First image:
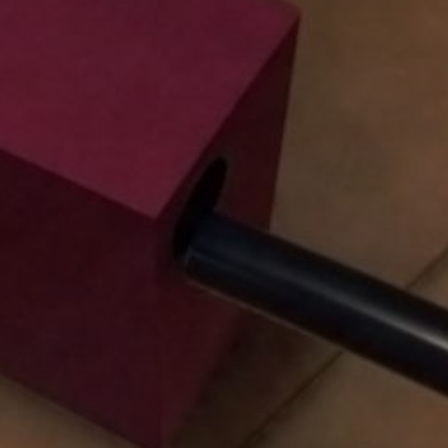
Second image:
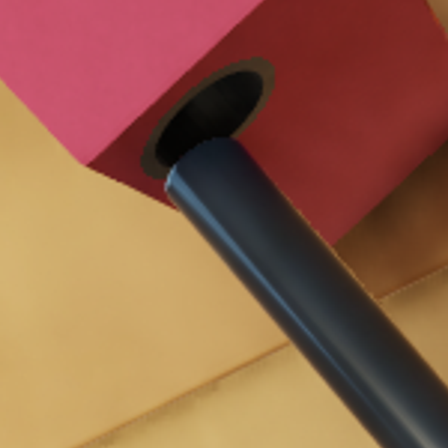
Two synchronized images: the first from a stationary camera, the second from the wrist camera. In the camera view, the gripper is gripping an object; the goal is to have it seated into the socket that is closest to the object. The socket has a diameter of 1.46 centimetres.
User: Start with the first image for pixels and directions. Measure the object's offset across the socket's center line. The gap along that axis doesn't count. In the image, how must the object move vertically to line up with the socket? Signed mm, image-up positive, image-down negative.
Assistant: +4.4 mm
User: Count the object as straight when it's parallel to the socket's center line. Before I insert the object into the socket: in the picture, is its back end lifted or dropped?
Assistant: Lifted
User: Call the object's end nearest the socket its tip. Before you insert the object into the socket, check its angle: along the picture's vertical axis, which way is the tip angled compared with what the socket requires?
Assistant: Down
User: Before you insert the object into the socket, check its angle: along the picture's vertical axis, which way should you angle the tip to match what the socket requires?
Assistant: Up
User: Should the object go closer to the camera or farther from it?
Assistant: Farther
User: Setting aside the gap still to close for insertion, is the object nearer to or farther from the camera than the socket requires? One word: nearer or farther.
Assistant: nearer
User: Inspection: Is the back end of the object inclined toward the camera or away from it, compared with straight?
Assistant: The back end is inclined 8.3° toward the camera.
